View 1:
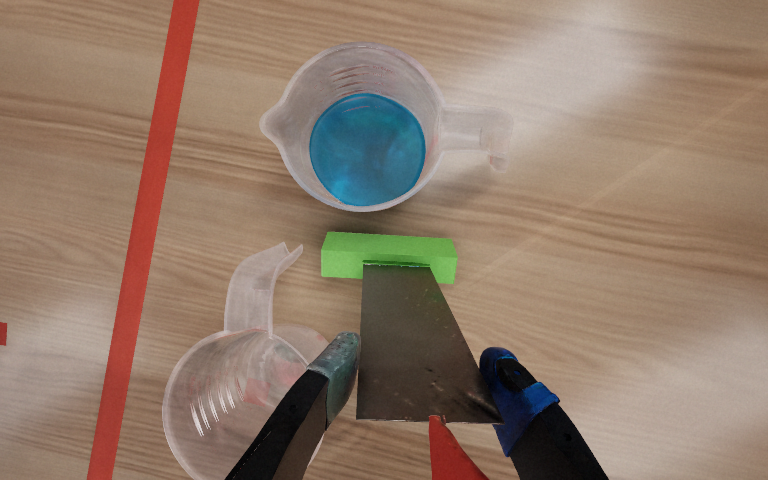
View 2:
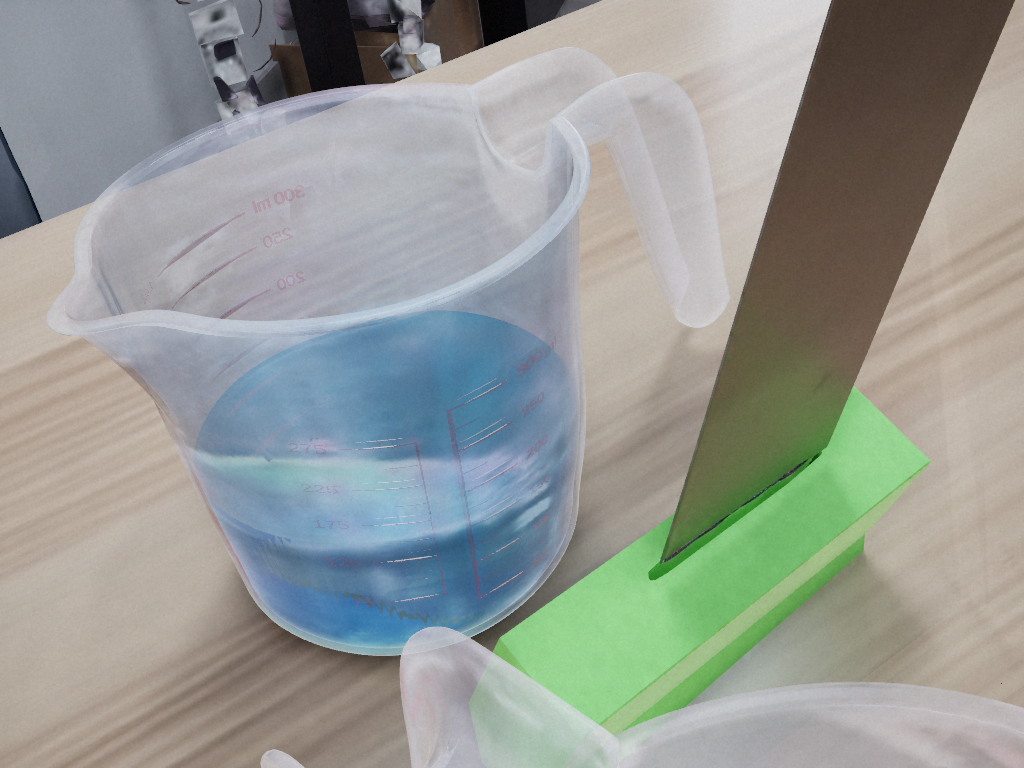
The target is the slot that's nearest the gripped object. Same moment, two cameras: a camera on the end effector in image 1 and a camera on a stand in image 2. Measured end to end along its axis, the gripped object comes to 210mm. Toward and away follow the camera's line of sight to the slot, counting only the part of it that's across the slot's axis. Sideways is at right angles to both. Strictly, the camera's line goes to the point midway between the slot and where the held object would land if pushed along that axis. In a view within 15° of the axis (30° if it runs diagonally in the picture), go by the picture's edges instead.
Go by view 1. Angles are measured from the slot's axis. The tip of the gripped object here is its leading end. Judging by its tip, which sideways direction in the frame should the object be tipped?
Right
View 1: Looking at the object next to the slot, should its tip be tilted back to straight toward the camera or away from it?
Its tip should be tilted back toward the camera.
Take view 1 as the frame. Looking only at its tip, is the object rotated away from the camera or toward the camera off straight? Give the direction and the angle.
Away from the camera, 11°
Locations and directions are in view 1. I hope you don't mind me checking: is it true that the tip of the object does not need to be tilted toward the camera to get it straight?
No
